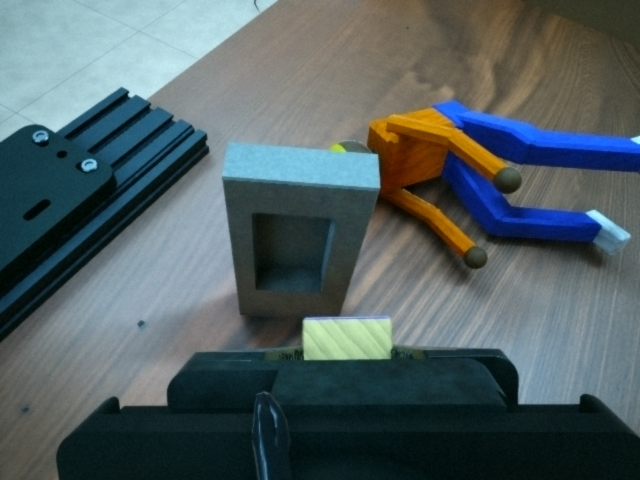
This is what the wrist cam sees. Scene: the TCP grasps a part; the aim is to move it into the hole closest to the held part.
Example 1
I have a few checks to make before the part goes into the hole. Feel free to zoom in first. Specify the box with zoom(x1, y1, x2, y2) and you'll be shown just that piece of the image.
zoom(150, 80, 480, 410)
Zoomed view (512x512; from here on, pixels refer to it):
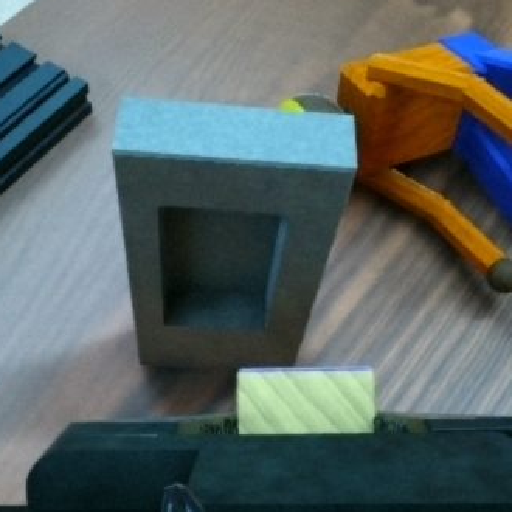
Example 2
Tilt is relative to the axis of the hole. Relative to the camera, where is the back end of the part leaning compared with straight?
Away from the camera
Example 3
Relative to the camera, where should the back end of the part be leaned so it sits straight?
Toward the camera
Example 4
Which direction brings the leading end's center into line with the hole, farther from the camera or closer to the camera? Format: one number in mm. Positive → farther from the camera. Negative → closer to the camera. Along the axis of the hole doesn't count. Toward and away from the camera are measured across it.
-7.8
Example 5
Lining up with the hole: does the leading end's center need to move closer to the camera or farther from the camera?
Closer
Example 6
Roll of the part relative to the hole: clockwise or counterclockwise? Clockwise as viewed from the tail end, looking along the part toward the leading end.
Counterclockwise
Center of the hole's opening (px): (218, 277)
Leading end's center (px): (308, 398)
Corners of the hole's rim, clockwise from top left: (157, 205), (289, 214), (265, 331), (163, 325)
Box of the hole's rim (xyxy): [157, 205, 289, 331]
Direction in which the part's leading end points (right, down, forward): [0.00, -0.91, 0.42]
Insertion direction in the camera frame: [0.02, -0.84, 0.55]
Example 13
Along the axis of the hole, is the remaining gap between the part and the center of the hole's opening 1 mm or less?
No
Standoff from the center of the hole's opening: 32.6 mm
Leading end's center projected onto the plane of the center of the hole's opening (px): (306, 292)
